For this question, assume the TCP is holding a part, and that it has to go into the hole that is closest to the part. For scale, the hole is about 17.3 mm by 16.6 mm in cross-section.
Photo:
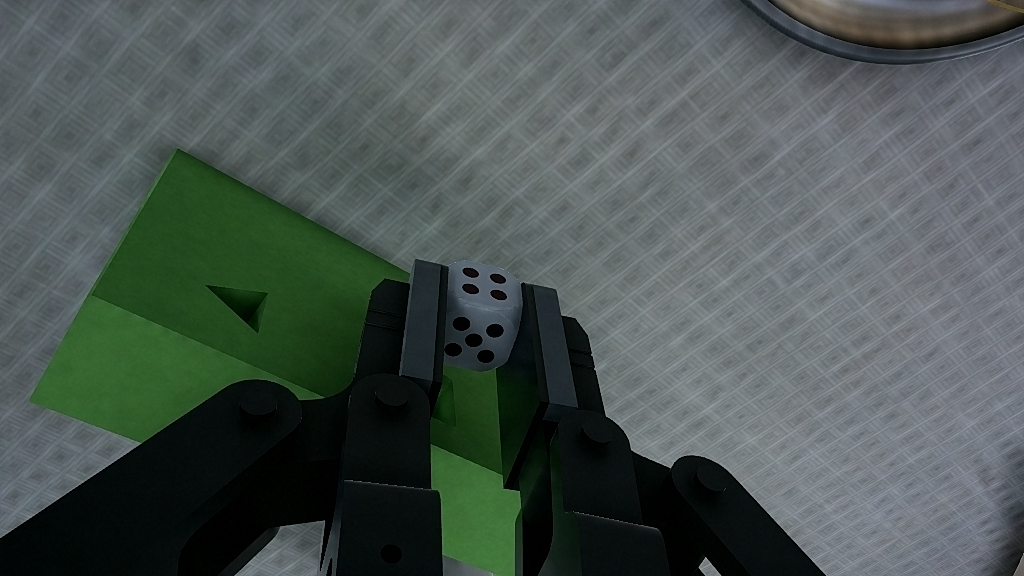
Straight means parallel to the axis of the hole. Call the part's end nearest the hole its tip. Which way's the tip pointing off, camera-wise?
Away from the camera.
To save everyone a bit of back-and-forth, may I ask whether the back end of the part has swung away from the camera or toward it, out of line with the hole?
Toward
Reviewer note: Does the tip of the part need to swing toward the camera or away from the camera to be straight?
The tip needs to swing 12° toward the camera.
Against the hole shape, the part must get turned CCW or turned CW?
CCW
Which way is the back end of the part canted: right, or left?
It's canted left.
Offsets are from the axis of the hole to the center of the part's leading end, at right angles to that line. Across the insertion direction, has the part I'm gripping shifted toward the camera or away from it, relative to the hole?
It has shifted toward the camera.
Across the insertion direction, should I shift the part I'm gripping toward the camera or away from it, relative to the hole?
I should shift it away from the camera.
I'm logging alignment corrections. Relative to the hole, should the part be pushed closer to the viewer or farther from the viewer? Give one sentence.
It should be pushed farther from the viewer.
